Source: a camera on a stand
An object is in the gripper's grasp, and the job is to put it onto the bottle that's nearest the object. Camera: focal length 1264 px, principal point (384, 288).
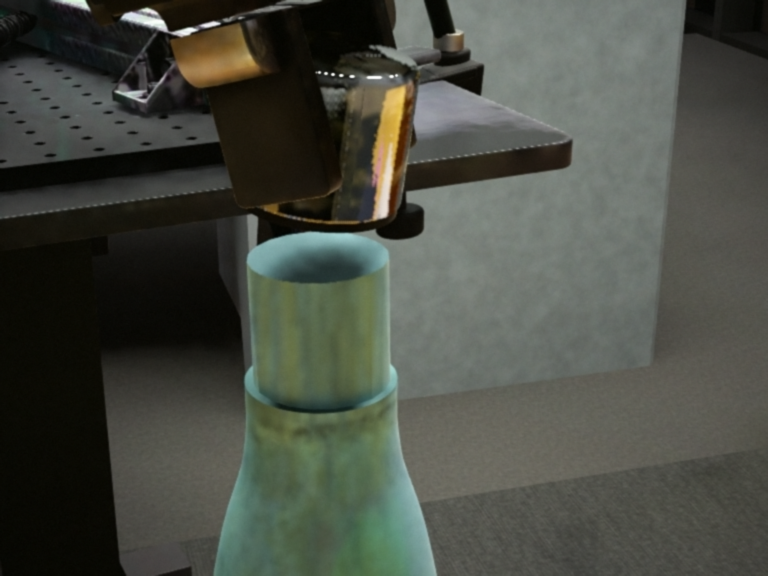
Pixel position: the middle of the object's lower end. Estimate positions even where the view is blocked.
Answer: (315, 202)
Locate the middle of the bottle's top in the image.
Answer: (317, 255)
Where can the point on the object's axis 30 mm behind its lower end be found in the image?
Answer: (330, 70)
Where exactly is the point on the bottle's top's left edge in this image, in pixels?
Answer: (245, 256)
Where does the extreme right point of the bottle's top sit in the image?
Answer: (389, 254)
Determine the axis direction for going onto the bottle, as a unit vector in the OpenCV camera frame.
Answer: [0.00, 0.92, 0.38]
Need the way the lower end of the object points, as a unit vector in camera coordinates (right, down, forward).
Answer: [-0.12, 0.90, 0.42]
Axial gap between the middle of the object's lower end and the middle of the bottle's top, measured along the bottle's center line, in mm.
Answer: 12.6 mm
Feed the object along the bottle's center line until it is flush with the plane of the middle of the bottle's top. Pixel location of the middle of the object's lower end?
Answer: (316, 255)
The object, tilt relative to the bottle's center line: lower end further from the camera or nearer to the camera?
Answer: further
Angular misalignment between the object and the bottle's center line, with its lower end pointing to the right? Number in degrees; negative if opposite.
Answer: -7
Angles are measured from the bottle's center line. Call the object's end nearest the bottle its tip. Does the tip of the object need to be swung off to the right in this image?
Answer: Yes.
